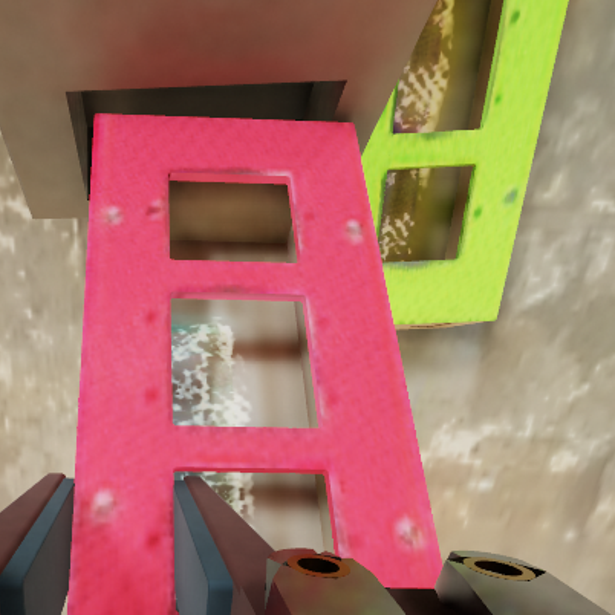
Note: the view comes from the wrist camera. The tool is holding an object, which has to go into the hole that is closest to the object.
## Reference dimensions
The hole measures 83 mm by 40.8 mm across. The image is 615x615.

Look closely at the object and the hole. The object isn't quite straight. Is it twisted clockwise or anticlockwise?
clockwise
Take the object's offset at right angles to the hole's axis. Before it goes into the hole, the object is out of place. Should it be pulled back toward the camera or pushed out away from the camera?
Pulled back
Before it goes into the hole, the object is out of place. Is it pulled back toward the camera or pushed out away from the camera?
Pushed out
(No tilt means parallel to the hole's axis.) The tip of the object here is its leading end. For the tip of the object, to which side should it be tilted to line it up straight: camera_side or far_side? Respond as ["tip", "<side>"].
["tip", "camera_side"]
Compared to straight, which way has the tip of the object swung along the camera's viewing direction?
Away from the camera
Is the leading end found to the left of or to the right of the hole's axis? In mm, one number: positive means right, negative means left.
5.1
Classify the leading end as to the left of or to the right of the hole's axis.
right
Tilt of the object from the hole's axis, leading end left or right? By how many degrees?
1.7 degrees left
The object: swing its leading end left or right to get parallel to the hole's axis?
right
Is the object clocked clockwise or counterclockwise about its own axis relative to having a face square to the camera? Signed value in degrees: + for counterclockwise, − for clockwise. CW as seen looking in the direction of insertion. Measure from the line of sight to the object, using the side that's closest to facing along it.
-13.2
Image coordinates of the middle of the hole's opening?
(199, 148)
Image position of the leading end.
(214, 185)
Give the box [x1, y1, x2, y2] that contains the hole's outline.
[65, 80, 347, 201]
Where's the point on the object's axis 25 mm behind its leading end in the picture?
(217, 237)
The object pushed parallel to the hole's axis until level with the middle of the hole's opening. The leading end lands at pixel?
(214, 164)
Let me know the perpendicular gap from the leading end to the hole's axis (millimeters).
8.5
